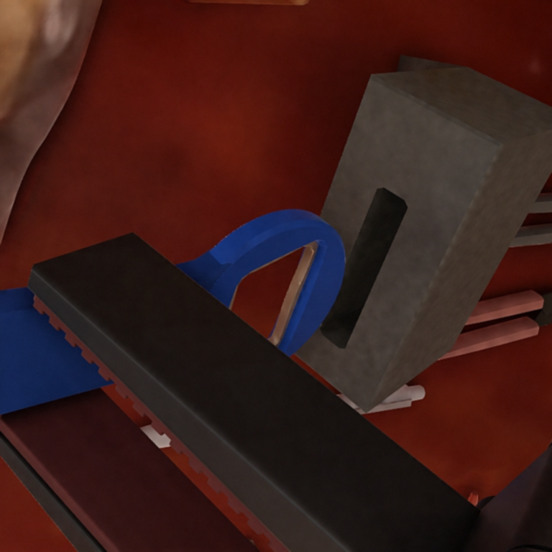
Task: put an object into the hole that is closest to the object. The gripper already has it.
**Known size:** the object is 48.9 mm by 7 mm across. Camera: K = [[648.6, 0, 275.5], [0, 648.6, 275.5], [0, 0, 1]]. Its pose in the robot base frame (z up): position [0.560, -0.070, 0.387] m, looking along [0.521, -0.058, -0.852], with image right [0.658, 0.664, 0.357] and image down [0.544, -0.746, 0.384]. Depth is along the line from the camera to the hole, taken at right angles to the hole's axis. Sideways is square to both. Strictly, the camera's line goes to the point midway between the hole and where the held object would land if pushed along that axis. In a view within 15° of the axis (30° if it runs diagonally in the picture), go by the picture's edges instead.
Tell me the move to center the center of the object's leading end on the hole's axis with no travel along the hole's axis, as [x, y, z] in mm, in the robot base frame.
[-0.2, 0.1, -0.1]
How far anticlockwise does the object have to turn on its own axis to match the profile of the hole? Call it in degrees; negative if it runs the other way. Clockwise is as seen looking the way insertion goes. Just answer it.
-1
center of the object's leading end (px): (331, 287)
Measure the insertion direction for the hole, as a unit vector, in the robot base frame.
[0.66, 0.59, -0.47]
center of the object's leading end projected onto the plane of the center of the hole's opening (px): (360, 274)
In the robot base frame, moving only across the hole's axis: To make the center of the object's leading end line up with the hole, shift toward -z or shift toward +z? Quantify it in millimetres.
-z, 0.1 mm
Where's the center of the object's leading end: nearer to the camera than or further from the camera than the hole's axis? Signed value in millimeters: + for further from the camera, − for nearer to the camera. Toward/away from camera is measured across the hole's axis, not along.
0.0
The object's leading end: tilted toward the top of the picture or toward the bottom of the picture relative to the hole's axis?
down
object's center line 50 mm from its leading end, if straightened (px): (192, 352)
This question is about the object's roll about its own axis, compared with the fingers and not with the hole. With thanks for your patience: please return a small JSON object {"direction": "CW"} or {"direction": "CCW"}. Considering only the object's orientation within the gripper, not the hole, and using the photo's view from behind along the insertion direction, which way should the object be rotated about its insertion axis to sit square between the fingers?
{"direction": "CW"}
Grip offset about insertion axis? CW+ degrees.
-8°
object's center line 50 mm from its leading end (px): (173, 319)
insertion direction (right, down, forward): [0.65, -0.26, 0.71]
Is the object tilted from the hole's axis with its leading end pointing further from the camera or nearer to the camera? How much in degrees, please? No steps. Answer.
nearer, 3°
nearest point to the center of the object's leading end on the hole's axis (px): (331, 286)
